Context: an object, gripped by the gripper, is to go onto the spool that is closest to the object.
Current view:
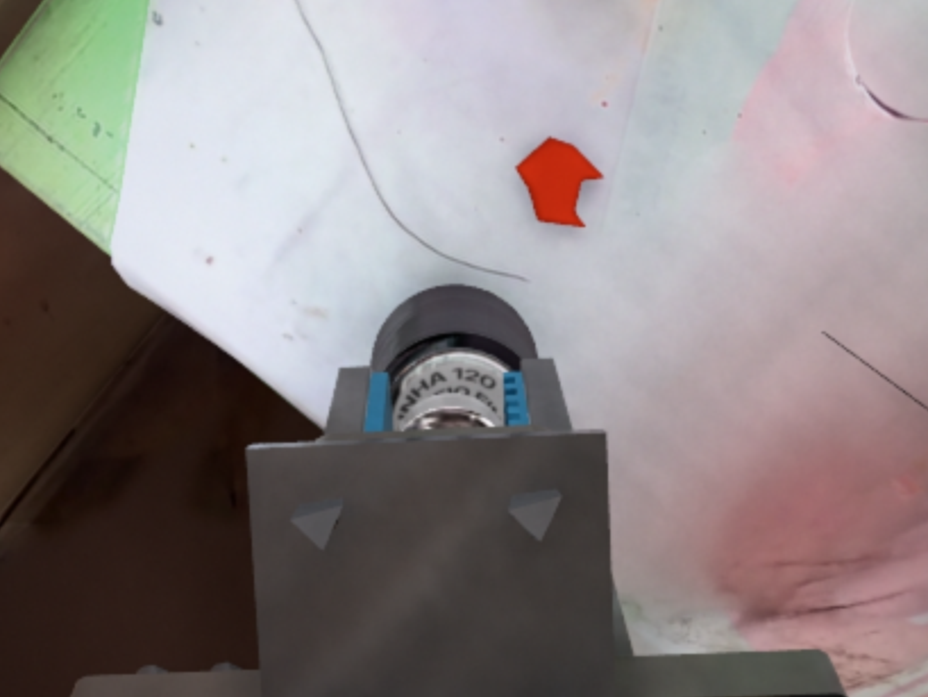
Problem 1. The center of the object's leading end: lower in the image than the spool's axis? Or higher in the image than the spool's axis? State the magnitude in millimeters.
Lower, 0.4 mm
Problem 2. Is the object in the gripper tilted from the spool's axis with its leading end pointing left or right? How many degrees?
Can't tell exactly from this view: somewhere between 4.0° left and 24.0° right. I'd look again from closer, or from another side.
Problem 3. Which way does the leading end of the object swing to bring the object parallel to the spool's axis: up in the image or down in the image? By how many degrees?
Can't tell exactly from this view: somewhere between 12.0° up and 16.0° down. A closer look or another angle would help.
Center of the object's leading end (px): x=451, y=444
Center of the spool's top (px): x=458, y=429
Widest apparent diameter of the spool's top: 159 px
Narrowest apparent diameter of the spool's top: 155 px
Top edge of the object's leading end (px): x=451, y=391
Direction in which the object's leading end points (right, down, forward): [0.02, -0.32, 0.95]
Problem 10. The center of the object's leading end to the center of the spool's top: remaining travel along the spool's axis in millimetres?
Can't tell exactly from nearly end-on: probably 7 to 28 mm. A look from the side would help.
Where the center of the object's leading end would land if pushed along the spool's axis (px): x=450, y=431
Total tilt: 11.9°
